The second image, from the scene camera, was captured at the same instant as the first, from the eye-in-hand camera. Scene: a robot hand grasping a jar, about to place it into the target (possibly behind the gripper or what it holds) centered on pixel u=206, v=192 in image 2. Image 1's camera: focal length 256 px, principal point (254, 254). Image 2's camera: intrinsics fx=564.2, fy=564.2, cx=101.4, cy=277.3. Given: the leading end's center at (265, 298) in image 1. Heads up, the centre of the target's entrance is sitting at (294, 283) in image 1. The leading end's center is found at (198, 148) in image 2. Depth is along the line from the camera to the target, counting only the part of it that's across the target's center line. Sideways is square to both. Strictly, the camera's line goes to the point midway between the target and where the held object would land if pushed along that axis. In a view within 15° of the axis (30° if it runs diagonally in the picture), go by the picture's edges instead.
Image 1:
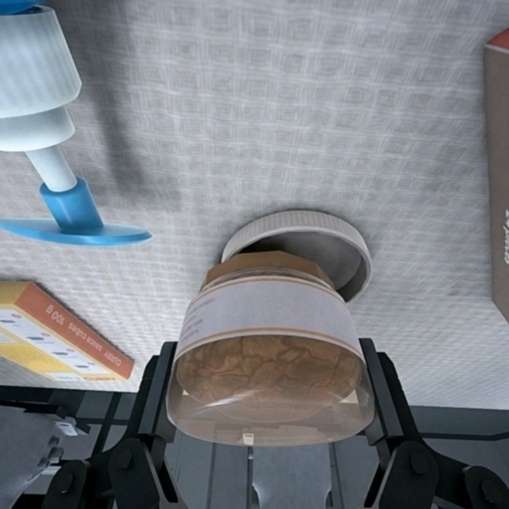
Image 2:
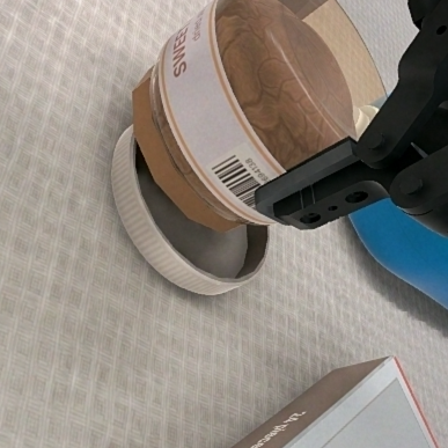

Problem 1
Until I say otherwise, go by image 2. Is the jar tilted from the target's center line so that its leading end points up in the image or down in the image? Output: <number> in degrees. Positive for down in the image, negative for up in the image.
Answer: -2

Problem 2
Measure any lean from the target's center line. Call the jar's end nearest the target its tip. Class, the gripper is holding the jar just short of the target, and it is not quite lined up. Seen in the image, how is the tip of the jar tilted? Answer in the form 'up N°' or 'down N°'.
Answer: up 2°

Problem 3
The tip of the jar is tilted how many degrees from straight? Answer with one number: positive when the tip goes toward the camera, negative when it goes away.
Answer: +2°

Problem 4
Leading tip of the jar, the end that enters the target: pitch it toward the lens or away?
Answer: Away

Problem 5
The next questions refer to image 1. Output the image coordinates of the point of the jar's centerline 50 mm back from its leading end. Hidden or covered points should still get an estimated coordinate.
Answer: (267, 393)

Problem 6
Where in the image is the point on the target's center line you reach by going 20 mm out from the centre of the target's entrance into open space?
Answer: (297, 314)

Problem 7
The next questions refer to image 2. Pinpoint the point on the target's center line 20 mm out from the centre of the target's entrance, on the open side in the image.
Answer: (243, 169)

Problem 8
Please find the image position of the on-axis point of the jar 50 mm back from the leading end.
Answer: (304, 81)

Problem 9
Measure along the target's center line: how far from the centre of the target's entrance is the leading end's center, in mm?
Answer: 4.5 mm

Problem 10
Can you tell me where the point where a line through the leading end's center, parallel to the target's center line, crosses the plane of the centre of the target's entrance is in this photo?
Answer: (191, 153)

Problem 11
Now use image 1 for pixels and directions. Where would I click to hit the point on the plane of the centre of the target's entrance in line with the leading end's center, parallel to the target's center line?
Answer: (265, 292)

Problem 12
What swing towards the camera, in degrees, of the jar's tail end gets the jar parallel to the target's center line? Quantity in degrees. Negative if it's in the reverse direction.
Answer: -3

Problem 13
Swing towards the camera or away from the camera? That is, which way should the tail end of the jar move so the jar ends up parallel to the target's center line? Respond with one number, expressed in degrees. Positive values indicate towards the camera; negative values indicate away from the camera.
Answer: -3
